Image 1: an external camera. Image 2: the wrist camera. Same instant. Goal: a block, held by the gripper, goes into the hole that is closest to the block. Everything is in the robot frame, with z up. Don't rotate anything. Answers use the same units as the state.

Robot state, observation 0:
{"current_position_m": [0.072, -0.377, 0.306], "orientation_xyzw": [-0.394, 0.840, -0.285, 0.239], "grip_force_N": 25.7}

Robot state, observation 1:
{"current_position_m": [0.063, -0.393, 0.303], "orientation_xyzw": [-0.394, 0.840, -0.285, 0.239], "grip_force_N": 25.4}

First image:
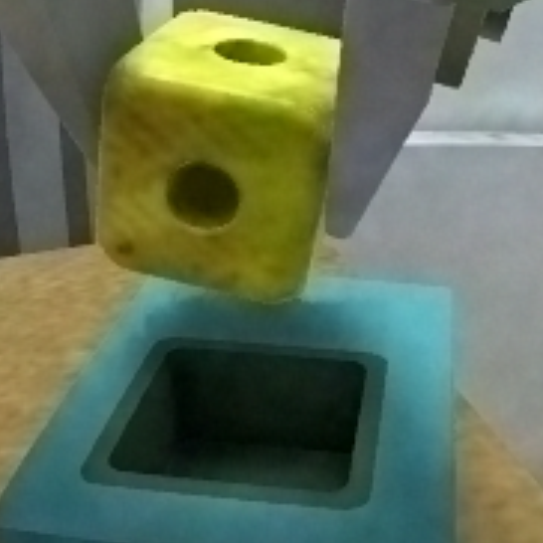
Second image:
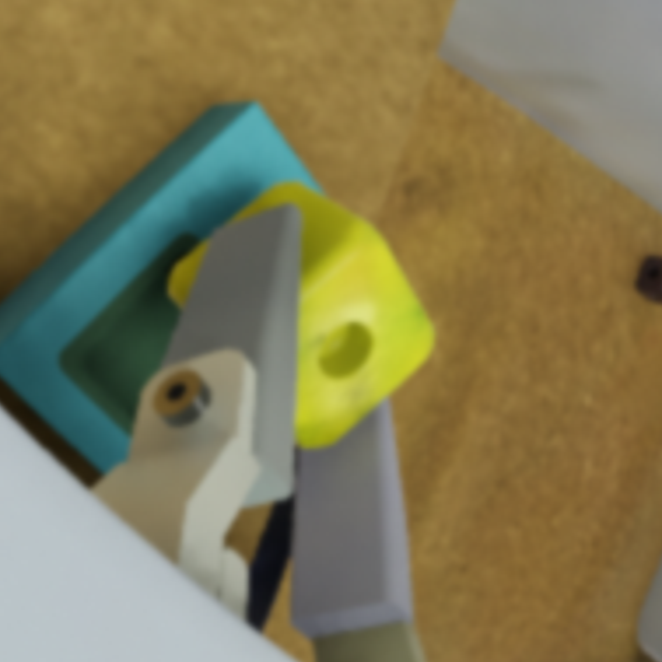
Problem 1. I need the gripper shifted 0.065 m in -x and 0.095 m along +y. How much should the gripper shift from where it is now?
[-0.065, 0.095, 0.000]
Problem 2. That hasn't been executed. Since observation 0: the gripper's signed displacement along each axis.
[-0.009, -0.016, -0.003]
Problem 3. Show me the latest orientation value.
[-0.394, 0.840, -0.285, 0.239]
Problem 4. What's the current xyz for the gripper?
[0.063, -0.393, 0.303]
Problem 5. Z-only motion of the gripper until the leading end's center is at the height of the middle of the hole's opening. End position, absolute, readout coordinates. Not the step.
[0.063, -0.393, 0.281]
